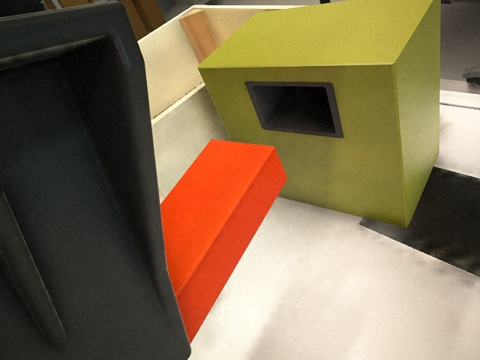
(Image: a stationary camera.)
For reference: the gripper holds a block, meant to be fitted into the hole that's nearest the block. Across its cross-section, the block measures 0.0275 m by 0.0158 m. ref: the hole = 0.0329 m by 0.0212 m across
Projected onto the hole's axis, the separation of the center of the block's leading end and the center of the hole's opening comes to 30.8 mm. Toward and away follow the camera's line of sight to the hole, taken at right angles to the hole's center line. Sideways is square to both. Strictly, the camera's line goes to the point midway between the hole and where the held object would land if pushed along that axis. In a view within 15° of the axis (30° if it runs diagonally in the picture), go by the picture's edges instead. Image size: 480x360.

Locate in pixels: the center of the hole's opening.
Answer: [292, 109]
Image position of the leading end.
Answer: [248, 157]
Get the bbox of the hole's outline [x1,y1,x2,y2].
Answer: [251, 85, 336, 133]
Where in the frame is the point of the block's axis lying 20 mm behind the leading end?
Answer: [219, 200]
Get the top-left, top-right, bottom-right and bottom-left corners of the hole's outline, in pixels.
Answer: [251, 85], [325, 86], [336, 133], [266, 126]
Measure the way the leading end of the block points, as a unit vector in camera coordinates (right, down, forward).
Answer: [0.49, -0.73, 0.47]
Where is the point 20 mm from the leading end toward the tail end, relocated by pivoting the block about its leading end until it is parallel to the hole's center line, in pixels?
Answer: [216, 198]
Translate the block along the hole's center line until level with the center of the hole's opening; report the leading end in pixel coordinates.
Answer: [289, 106]
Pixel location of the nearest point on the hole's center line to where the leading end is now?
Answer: [252, 161]
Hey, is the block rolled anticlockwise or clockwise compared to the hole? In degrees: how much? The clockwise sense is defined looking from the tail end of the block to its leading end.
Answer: 0 degrees
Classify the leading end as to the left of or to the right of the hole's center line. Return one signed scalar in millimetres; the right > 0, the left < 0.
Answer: -2
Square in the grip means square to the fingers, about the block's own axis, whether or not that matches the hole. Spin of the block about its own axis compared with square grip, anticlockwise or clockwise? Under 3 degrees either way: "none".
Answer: clockwise
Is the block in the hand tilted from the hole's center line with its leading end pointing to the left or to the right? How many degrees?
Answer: 3 degrees left
